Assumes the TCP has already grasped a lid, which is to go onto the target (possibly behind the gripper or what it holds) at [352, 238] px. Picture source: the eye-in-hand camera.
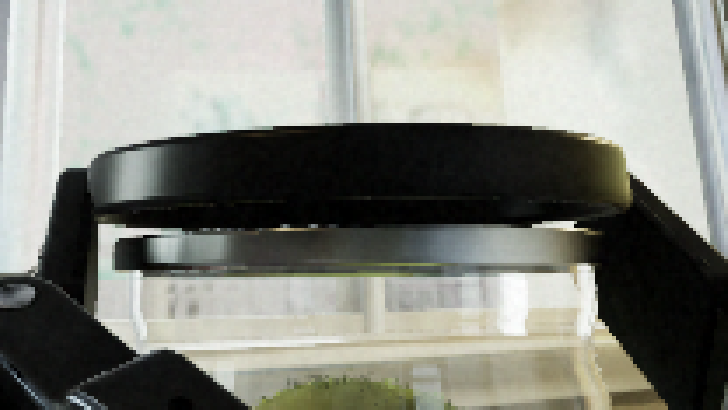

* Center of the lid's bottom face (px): [350, 219]
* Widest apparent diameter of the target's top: 493 px
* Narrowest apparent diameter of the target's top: 22 px
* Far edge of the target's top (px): [352, 247]
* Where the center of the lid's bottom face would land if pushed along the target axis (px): [351, 237]

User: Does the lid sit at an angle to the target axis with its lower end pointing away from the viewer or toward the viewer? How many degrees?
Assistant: 0.1° away

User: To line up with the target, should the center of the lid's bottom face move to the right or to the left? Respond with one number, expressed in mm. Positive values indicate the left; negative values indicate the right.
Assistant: -0.1
